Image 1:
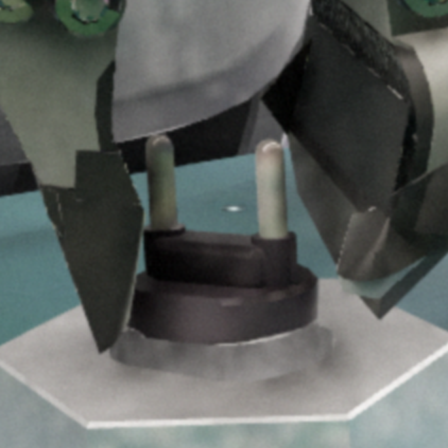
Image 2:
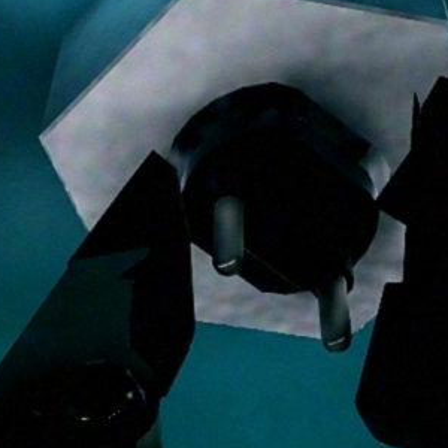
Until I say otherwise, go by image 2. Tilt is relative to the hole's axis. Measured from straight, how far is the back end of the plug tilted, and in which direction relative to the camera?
4°, toward the camera
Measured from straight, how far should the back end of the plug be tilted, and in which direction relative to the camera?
4°, away from the camera
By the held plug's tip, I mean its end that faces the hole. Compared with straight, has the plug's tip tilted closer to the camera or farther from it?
Farther from the camera.
